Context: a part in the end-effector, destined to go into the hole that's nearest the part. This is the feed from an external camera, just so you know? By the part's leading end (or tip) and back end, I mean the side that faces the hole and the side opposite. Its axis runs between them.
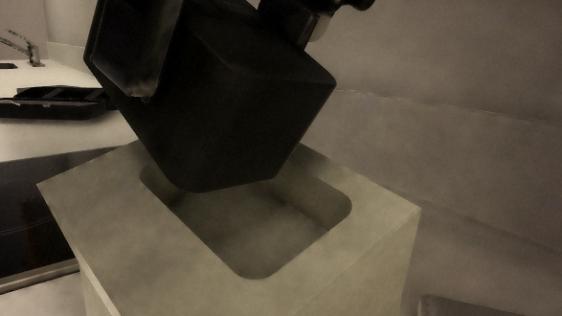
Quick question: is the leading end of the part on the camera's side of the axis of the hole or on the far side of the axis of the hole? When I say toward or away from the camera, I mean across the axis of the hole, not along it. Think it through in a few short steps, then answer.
Leading end at (181, 114), hole at (237, 187)
Gap along the axis ≈ 23.8 mm
Pushed straight in, it lands at (193, 166)
Its miss has a component of 28.2 px away from the camera
Scale that way ≈ 1.58 px/mm
Offset = 28.2 / 1.58 = 17.8 mm
So: far side

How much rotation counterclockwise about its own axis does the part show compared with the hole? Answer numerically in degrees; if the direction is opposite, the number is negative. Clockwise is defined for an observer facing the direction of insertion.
1

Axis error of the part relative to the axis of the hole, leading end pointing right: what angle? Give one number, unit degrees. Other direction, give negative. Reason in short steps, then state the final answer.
Leading end at (181, 114)
30 mm back along its center line: (213, 41)
If it were straight, that would be at (163, 32)
The difference has a component of 47.8 px right
At about 3.13 px/mm, that's 47.8 / 3.13 = 15.3 mm
Its back end leans asin(15.3 / 30) = 31° that way, so its leading end points left
So: -31

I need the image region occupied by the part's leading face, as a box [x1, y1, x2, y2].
[74, 51, 286, 199]

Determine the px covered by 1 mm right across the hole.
2.7

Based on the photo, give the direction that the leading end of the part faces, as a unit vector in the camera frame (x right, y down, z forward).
[-0.46, 0.73, 0.50]

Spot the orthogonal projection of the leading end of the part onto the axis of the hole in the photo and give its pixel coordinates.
(230, 132)
